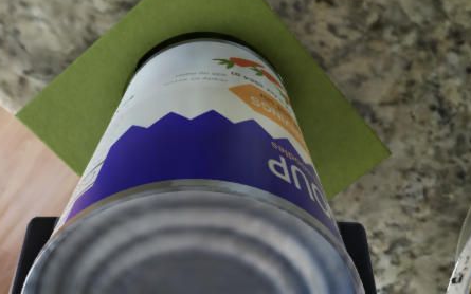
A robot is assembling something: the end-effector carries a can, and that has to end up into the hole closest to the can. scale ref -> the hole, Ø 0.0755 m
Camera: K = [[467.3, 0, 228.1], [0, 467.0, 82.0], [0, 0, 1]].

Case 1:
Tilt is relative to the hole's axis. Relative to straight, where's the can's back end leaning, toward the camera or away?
It's leaning away from the camera.
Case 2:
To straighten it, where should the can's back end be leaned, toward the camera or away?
It should be leaned toward the camera.
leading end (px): (206, 120)
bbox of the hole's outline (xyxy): [120, 31, 288, 189]
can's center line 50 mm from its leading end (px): (203, 182)
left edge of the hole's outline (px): (120, 108)
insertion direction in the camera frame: [-0.02, -0.29, 0.96]
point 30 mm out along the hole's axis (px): (202, 141)
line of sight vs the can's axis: 24°
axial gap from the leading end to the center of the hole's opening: 5.5 mm
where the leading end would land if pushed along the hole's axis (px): (207, 116)
